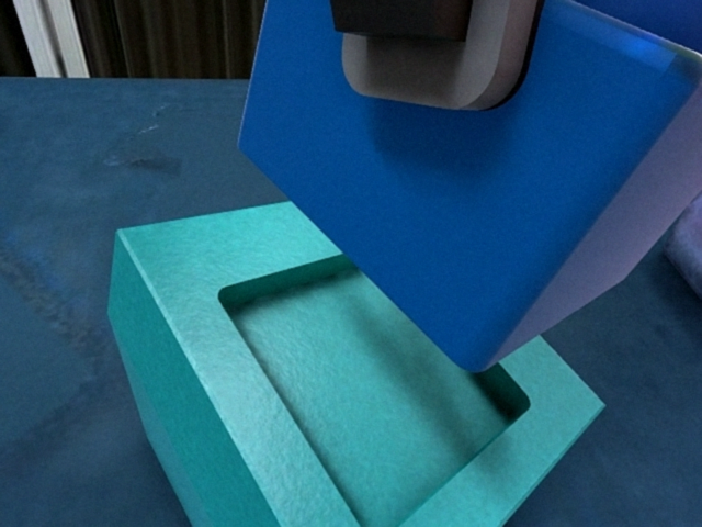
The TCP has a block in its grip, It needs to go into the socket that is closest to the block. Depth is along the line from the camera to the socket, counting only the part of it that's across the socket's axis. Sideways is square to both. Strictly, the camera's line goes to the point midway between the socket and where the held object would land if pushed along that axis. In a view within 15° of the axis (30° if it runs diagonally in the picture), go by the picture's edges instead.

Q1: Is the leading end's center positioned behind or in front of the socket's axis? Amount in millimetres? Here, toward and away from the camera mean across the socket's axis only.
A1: 3 mm behind

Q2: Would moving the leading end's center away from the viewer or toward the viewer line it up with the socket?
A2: Toward

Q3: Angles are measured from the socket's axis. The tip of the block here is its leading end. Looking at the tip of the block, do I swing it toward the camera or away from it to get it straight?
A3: Away

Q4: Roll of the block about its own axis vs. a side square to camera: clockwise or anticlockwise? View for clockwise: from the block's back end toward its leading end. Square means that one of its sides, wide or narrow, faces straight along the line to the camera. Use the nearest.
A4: Clockwise

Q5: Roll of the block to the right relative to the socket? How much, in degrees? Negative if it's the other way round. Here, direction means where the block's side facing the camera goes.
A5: -1

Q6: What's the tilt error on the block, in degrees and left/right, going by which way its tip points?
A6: 7° right

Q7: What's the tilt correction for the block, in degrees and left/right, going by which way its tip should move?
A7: 7° left
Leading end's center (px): (440, 214)
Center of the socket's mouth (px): (385, 351)
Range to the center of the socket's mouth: 12.5 cm
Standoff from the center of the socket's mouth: 40 mm
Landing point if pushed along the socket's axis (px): (363, 323)
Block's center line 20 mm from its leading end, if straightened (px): (496, 135)
